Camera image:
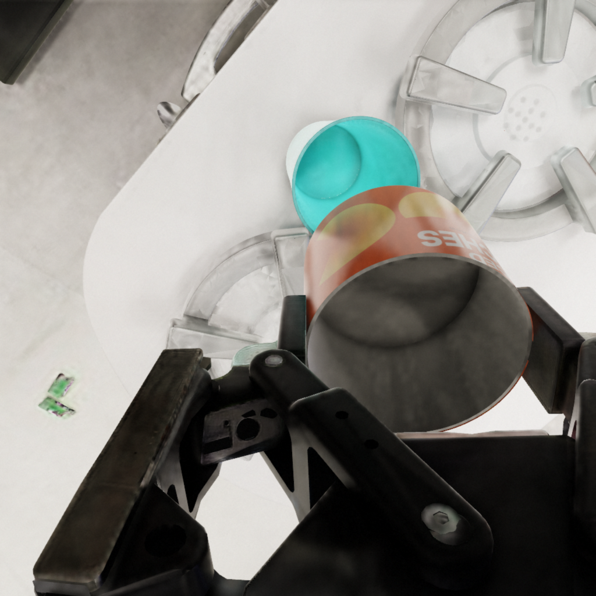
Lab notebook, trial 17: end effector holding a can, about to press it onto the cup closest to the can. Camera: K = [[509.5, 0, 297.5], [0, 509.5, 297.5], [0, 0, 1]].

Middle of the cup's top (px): (357, 186)
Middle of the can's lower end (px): (389, 267)
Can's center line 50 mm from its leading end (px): (413, 344)
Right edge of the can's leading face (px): (474, 269)
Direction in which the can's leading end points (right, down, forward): [0.01, -0.51, 0.86]
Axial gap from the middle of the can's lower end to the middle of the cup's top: 7.5 mm
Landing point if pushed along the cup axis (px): (383, 261)
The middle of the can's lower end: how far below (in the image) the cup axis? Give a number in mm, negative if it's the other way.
+29.5
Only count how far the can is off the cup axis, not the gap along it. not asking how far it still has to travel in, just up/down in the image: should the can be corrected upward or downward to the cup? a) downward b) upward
b
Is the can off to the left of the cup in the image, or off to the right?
It's off to the right.
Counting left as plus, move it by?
12.0 mm
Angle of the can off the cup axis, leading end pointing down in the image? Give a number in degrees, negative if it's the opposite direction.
-8
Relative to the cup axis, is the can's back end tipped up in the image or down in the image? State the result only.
Down
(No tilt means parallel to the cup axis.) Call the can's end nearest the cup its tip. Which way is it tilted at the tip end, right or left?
right
